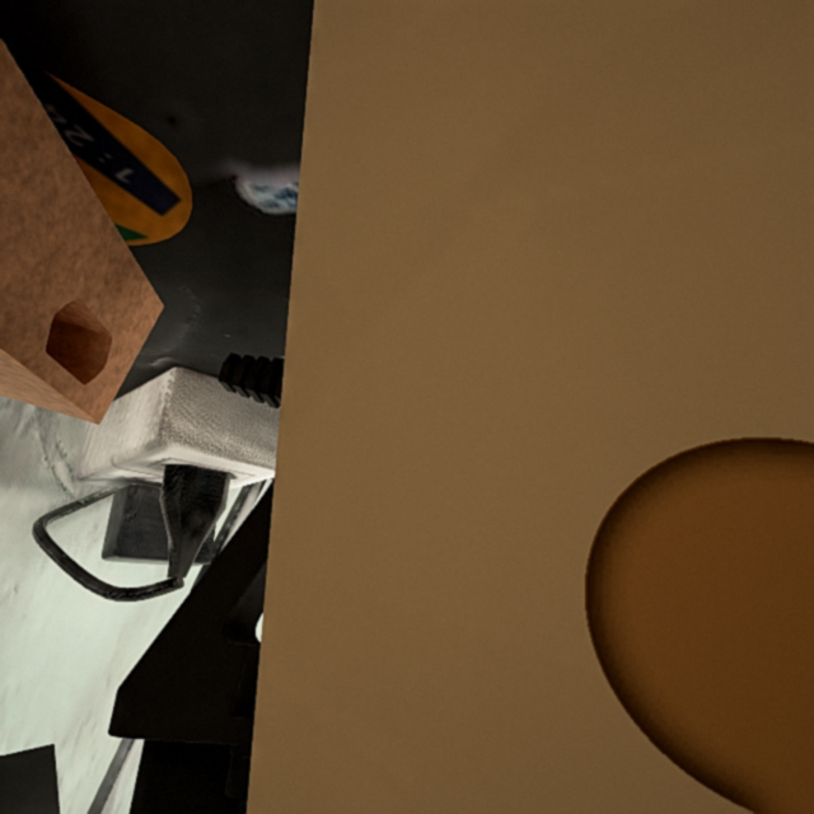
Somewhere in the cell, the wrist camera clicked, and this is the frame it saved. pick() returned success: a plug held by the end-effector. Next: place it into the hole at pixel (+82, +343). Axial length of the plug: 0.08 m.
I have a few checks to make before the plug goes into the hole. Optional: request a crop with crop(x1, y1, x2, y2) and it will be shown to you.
crop(0, 190, 320, 510)
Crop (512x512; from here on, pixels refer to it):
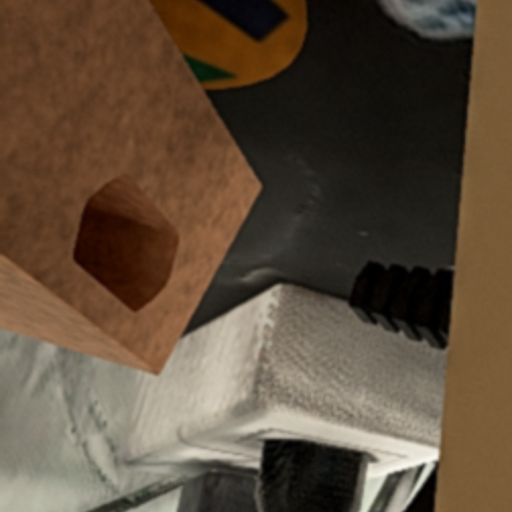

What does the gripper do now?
Tilt the plug's back end 3 degrees toward the bottom of the picture and 10 degrees further from the camera, pivoting on its leading end. Move the plug 4 mm toward the bottom of the picture and 21 mm nearer to the camera. Then guide it straight in.
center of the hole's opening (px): (131, 246)
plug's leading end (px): (366, 292)
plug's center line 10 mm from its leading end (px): (417, 304)
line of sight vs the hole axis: 57 degrees
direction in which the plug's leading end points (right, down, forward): [-0.96, -0.22, 0.18]
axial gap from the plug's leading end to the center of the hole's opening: 30 mm
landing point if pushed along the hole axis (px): (208, 244)
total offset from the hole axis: 21 mm
